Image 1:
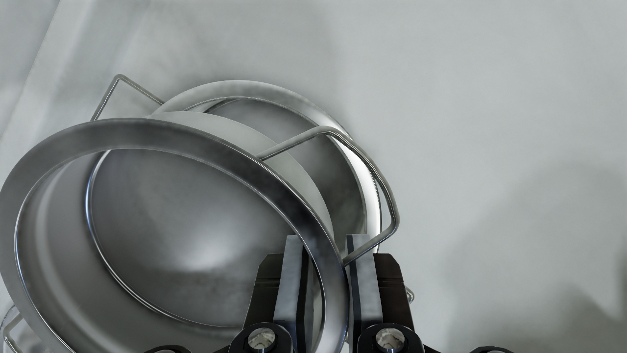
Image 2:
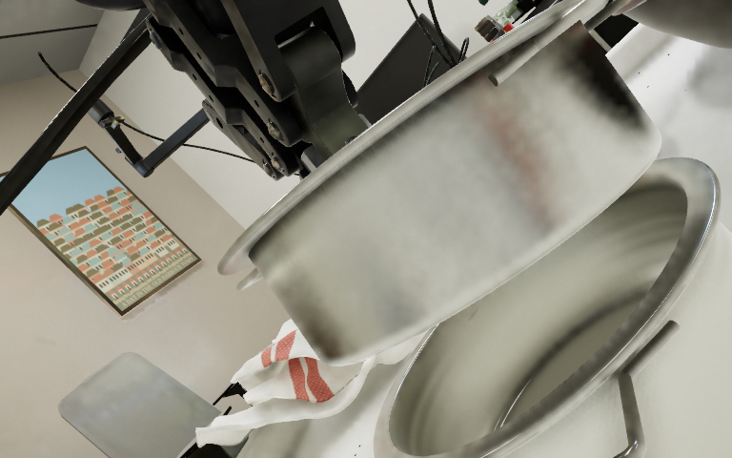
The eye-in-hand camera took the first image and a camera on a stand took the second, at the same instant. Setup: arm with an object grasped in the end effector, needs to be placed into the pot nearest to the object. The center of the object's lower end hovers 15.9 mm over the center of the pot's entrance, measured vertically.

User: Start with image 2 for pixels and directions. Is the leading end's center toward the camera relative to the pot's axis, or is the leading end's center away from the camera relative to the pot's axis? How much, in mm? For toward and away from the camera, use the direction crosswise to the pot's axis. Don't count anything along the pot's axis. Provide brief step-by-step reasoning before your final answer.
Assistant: Image 2: leading end at (482, 254), pot at (517, 303)
Image 1: leading end at (206, 234), pot at (243, 220)
Let g be the gap along the axis, d the offset away from image 2's camera, and s the offset to the right in image 2
s ≈ 2.3 mm
In image 2 it looks 12.8 mm out along the axis: 0.95 g + 0.31 d = 12.8
In image 1 it looks -6.1 mm across the axis (right is positive): 0.94 d + 0.33 s = -6.1
Solving: g = 15.9 mm, d = -7.3 mm
=> toward, 7.3 mm

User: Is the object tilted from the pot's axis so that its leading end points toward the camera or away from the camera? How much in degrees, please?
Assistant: toward, 4 deg

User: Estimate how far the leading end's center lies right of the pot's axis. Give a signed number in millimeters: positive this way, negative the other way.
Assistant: +2.3

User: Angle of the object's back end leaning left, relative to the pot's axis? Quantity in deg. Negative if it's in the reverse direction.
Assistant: -10
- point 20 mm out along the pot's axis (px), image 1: (224, 242)
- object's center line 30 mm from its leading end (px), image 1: (166, 295)
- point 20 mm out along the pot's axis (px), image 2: (458, 244)
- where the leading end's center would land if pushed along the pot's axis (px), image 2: (532, 304)
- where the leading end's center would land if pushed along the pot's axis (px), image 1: (223, 217)
